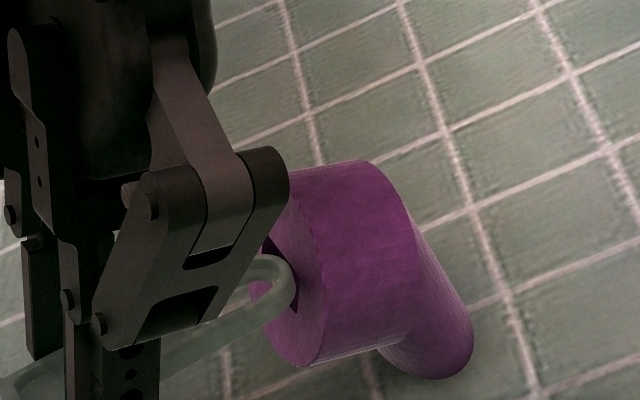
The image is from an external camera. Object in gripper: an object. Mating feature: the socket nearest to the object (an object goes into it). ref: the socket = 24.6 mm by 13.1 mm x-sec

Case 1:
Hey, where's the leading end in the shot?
(289,270)
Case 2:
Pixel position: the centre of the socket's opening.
(279,272)
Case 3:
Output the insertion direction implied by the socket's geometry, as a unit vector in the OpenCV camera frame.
[0.89, -0.17, 0.43]
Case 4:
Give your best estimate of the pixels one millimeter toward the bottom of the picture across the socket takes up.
3.5
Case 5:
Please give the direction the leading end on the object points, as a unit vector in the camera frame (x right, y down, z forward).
[0.83, -0.44, 0.34]
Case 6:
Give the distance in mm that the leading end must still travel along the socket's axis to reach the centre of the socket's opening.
1 mm
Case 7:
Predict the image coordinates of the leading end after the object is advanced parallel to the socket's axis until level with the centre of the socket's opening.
(293,269)
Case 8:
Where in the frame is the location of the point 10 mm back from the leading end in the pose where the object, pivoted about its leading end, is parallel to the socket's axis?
(256,277)
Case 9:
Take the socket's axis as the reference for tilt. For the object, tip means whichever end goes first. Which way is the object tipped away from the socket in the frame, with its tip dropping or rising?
rising
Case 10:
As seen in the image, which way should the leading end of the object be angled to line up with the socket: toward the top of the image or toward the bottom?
bottom
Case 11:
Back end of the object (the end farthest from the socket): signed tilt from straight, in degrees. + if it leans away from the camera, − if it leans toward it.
6°
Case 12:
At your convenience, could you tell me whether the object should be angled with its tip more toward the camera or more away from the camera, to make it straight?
Away
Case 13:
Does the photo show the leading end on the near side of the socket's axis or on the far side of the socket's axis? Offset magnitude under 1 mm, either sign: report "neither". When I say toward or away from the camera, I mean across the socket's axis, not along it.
near side
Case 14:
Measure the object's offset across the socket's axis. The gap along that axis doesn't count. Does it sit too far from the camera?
No.
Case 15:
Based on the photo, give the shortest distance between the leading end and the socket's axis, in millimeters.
10
